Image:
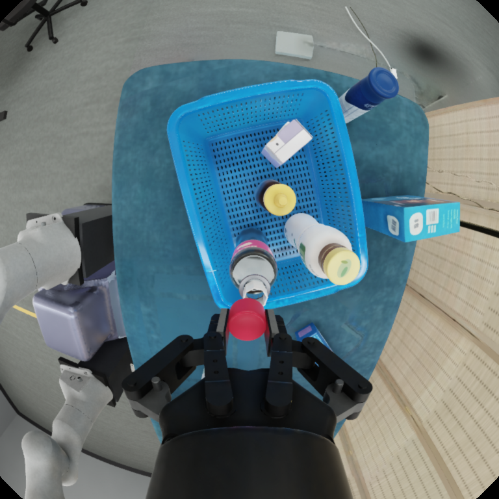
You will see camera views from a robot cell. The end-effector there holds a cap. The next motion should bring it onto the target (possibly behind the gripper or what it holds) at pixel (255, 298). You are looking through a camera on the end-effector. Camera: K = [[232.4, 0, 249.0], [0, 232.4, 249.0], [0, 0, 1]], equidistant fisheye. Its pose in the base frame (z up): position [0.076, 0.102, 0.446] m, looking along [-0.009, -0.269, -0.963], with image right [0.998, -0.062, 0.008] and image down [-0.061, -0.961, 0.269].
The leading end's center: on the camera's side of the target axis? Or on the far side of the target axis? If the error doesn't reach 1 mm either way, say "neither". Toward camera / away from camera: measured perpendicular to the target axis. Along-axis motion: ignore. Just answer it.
camera's side

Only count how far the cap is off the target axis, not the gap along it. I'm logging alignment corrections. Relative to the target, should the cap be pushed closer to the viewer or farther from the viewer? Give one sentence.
It should be pushed farther from the viewer.

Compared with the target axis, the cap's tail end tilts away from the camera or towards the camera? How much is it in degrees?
away, 2°

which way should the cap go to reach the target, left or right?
right

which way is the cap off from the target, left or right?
left

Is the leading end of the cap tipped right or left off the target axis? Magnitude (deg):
0°

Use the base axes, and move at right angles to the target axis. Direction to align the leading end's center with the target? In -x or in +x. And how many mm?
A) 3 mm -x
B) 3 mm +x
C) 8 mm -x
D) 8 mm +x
D

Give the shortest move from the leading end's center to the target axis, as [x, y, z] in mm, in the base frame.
[7.8, -3.4, 0.0]
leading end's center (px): (247, 313)
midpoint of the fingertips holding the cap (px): (247, 322)
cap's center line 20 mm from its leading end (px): (247, 327)
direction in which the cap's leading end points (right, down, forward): [-0.01, -0.30, 0.95]
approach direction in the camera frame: [-0.01, -0.27, 0.96]
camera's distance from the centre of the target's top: 23.1 cm
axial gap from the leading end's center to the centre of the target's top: 32 mm
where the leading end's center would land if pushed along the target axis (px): (247, 296)
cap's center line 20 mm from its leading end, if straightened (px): (247, 326)
